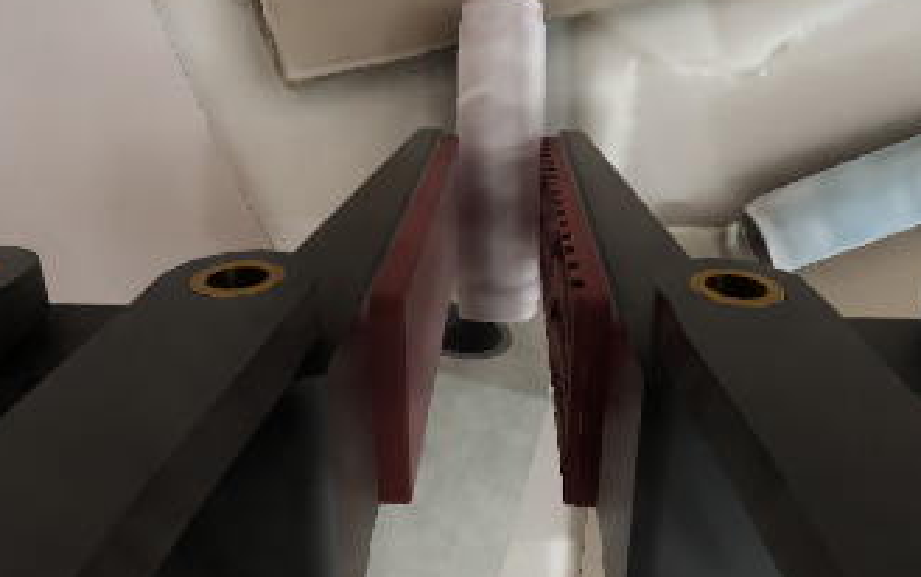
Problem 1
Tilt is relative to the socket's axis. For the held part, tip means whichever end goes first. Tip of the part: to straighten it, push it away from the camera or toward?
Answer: Away
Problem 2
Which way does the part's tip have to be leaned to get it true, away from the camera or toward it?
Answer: Away
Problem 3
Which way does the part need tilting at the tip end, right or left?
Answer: Left
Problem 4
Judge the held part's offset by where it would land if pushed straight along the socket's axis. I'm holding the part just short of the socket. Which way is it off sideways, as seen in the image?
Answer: Right.
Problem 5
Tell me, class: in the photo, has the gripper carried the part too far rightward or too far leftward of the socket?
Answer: It has carried it too far rightward.
